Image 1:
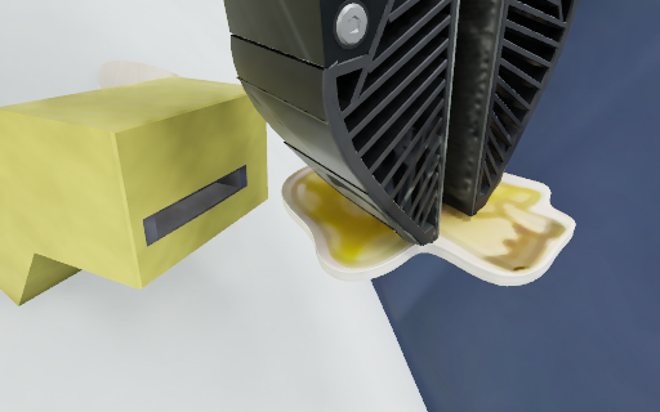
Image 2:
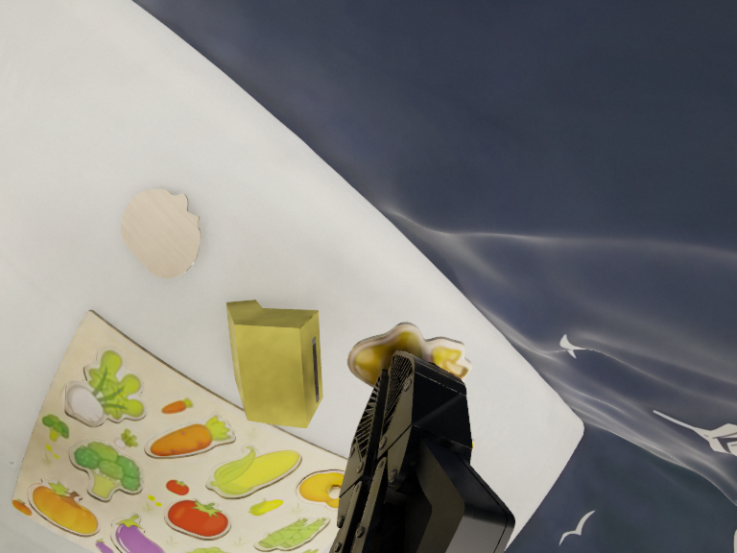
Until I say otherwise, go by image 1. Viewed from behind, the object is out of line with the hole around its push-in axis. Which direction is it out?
Counterclockwise
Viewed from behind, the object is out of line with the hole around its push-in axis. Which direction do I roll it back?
Clockwise
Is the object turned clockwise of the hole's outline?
No.
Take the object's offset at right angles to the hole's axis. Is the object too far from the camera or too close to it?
Too far from the camera, by 5.9 mm.
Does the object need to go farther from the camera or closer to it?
Closer to the camera, by 5.9 mm.
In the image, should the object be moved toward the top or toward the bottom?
Bottom
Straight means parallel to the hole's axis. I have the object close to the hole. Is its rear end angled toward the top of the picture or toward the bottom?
Top
